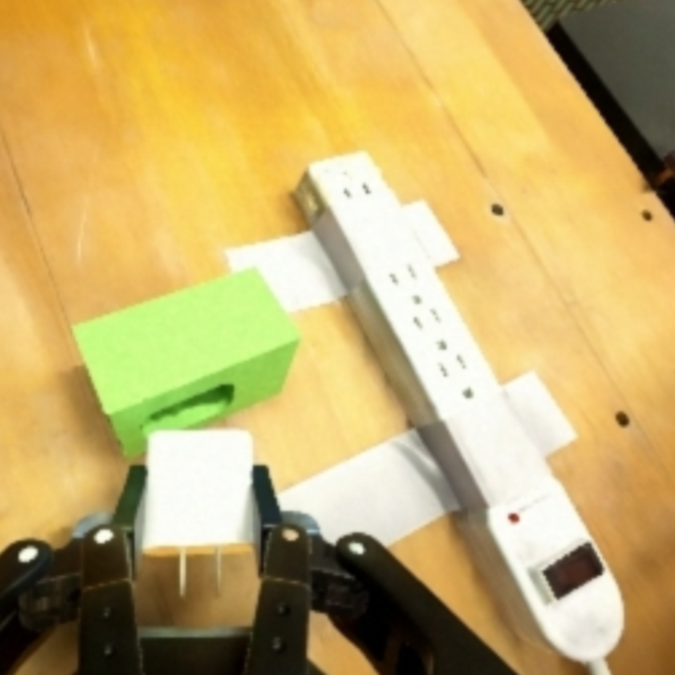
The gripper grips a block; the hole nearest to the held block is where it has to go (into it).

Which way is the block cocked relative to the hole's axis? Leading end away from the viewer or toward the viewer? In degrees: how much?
Away, 4 degrees
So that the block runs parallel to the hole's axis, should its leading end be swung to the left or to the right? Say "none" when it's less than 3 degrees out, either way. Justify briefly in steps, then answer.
Leading end at [199, 441]
50 mm back along its center line: [200, 575]
If it were straight, that would be at [256, 559]
The difference has a component of 57.6 px to the left
At about 2.83 px/mm, that's 57.6 / 2.83 = 20.4 mm
Its back end leans asin(20.4 / 50) = 24° that way, so its leading end points to the right
So: Left
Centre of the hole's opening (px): [189, 412]
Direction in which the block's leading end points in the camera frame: [-0.04, -0.87, 0.48]
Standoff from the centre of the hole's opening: 13.9 mm
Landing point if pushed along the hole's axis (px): [186, 413]
